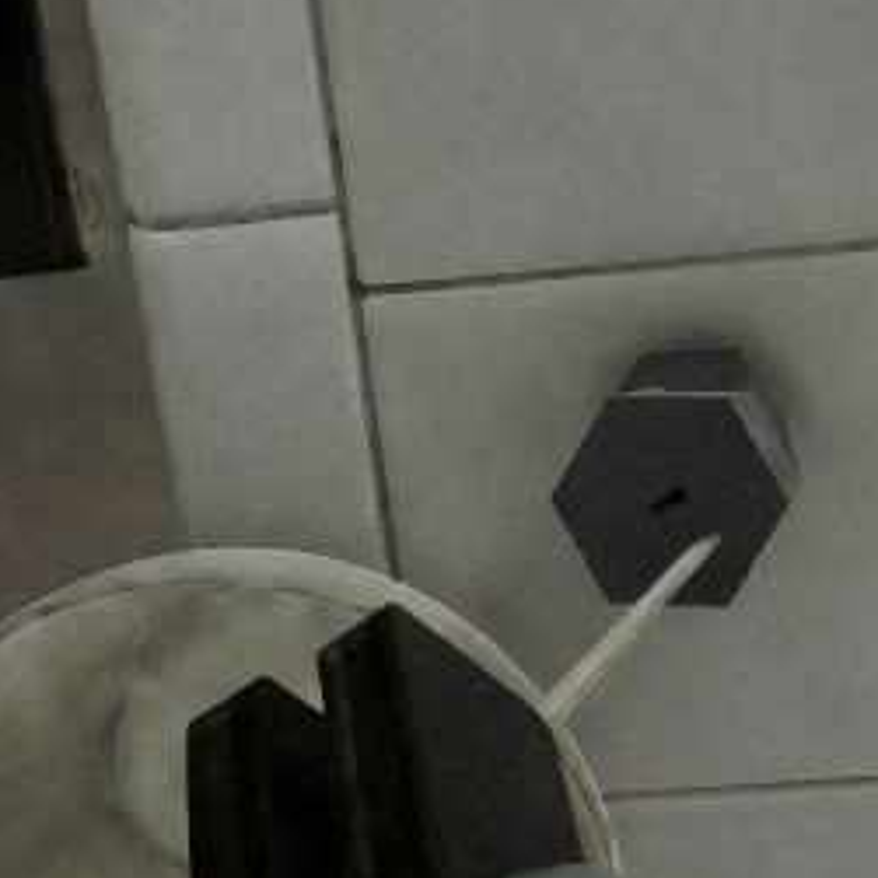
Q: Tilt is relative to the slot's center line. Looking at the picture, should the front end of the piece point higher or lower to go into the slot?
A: lower
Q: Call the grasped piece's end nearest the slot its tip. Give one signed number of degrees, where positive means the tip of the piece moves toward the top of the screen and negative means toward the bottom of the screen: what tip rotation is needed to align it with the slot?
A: -4
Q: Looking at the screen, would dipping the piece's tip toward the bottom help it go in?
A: Yes
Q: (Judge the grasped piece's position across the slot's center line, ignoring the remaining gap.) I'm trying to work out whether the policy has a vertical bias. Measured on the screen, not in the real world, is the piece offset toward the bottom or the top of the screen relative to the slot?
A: Bottom
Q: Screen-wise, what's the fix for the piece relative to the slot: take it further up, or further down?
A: Take it further up on the screen.
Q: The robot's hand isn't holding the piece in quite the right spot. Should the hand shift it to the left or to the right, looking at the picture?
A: It should shift it to the left.
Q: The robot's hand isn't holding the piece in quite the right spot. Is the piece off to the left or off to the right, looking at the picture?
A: It's off to the right.
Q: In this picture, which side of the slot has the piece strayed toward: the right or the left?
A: It has strayed toward the right.
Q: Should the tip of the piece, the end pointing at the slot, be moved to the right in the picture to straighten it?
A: No
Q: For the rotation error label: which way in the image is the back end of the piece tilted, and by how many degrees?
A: Left, 4°
